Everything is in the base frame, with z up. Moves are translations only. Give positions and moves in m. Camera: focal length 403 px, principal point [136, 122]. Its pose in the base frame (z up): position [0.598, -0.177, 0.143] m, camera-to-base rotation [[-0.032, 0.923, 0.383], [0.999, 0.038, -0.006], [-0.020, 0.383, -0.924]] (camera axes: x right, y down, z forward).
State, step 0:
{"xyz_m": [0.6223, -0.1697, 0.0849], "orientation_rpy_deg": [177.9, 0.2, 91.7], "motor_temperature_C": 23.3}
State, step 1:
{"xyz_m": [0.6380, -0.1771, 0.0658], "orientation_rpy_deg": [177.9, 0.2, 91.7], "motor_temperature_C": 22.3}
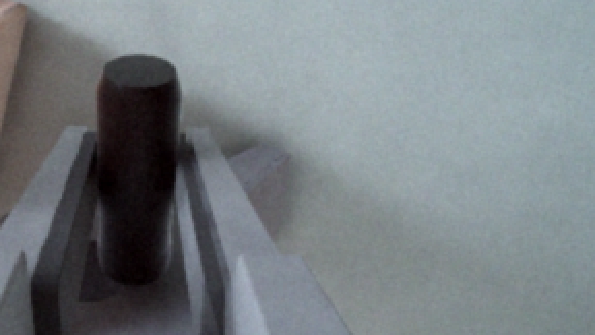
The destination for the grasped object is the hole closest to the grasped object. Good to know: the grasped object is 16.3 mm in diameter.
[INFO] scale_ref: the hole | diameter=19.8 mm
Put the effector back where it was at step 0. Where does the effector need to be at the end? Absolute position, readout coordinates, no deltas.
[0.6223, -0.1697, 0.0849]
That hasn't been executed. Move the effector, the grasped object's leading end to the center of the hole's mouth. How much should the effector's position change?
[0.0042, -0.0101, 0.0004]
